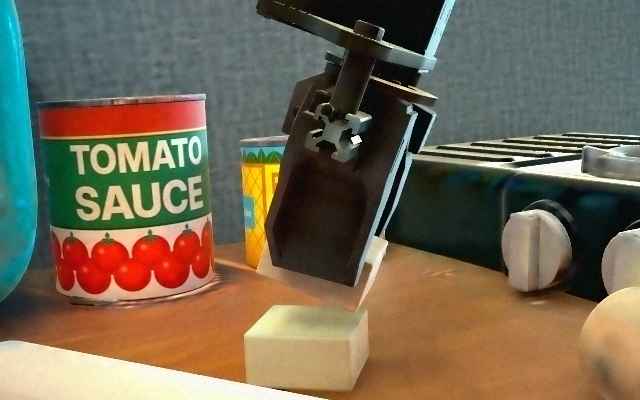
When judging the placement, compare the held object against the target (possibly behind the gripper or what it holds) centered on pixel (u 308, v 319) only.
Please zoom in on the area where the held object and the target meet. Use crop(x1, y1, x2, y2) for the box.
crop(190, 180, 410, 400)
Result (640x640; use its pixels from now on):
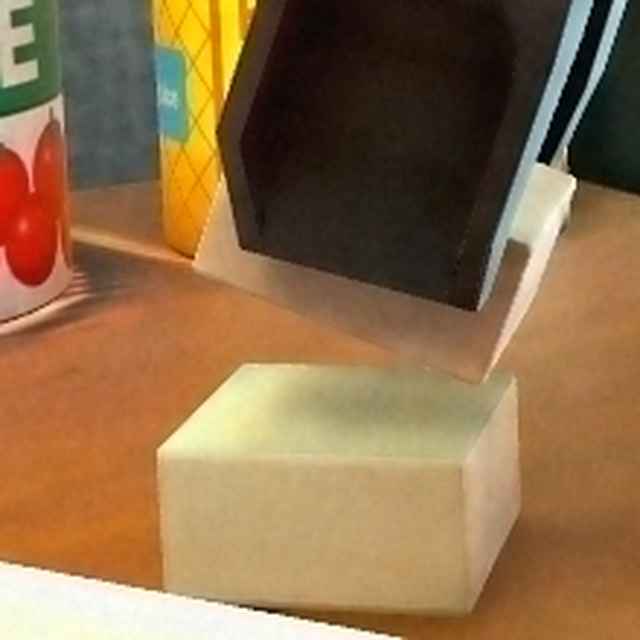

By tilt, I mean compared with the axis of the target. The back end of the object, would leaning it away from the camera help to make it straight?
Yes

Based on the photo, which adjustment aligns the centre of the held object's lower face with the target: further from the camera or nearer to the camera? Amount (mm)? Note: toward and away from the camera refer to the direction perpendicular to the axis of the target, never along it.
1.6 mm nearer

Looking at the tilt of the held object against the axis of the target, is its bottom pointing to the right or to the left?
Left

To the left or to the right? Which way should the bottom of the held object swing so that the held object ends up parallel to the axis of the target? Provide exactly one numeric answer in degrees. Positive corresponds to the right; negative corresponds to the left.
21.0

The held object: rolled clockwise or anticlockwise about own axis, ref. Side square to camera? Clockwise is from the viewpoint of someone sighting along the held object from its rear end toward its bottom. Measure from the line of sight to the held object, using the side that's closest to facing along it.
Clockwise

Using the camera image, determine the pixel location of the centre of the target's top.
(343, 406)

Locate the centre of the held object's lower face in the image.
(369, 288)

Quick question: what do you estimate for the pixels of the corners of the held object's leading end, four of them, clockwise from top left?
(187, 272), (273, 200), (532, 303), (480, 391)

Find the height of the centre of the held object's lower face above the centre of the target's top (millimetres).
11.4

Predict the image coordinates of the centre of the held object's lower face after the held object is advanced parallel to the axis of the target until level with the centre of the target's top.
(374, 400)
